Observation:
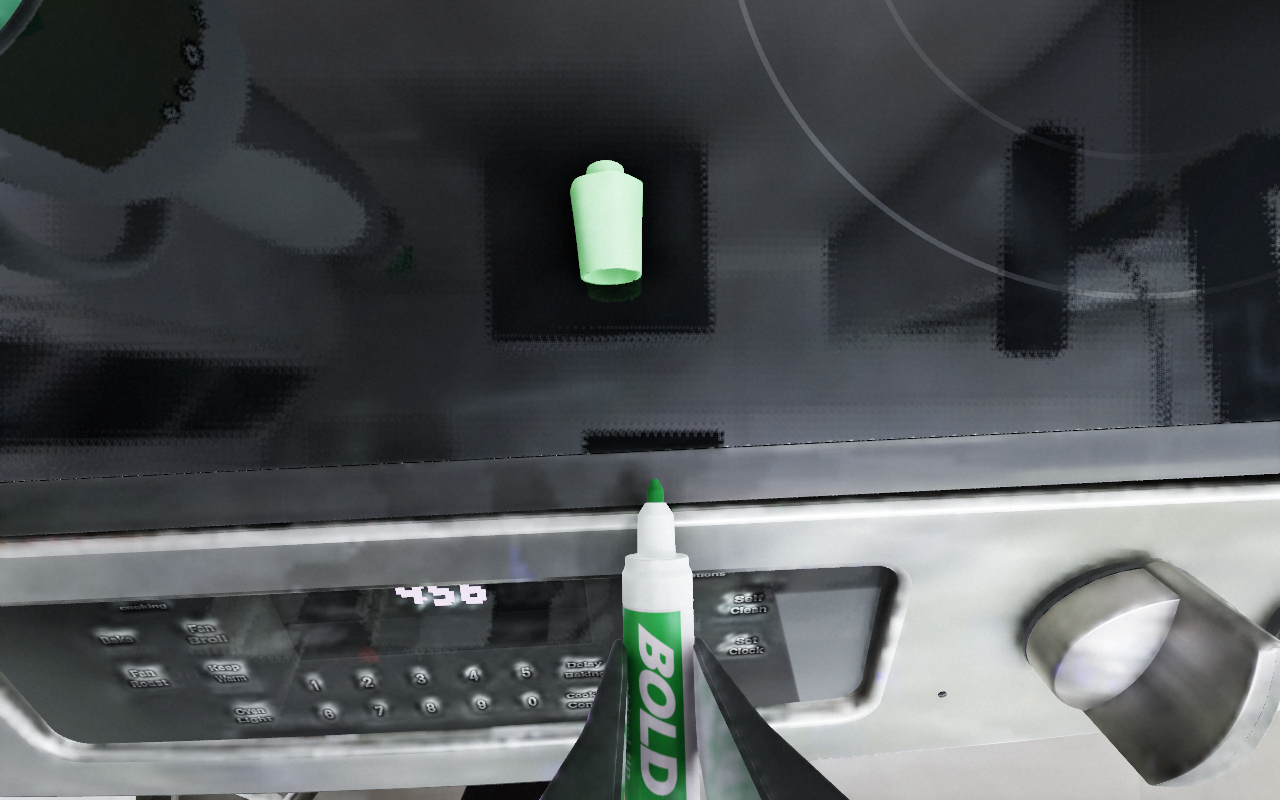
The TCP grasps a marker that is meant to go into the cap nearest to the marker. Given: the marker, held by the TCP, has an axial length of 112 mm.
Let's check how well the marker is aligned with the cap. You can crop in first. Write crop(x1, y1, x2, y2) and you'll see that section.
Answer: crop(450, 200, 910, 660)
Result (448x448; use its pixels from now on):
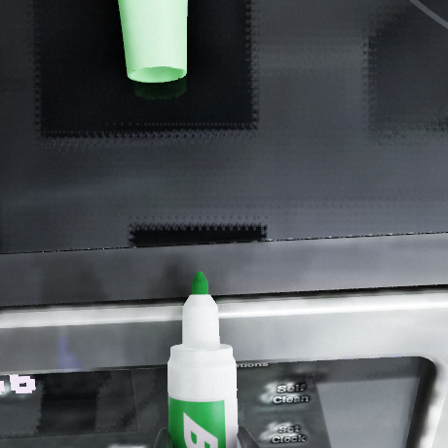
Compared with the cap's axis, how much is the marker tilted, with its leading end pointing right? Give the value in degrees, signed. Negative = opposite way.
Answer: +2
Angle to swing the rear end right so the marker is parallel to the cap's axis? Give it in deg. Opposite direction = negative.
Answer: +2
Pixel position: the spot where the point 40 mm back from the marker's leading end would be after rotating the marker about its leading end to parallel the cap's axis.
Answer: (208, 423)
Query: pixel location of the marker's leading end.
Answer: (199, 271)
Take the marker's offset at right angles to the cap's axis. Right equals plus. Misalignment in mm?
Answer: 8.1 mm
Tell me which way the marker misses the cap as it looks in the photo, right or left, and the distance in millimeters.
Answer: Right, 8.1 millimeters
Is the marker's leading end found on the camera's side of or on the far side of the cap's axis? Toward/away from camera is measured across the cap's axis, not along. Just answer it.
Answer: Far side
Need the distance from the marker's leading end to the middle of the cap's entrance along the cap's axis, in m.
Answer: 0.0527 m
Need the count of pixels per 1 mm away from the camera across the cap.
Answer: 1.1
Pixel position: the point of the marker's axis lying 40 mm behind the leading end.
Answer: (203, 434)
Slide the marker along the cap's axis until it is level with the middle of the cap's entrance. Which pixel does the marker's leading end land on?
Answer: (187, 74)
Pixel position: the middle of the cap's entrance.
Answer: (157, 74)
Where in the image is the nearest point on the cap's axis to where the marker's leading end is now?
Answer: (168, 274)
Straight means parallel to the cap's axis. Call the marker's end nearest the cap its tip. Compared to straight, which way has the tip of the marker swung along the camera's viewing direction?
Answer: Away from the camera
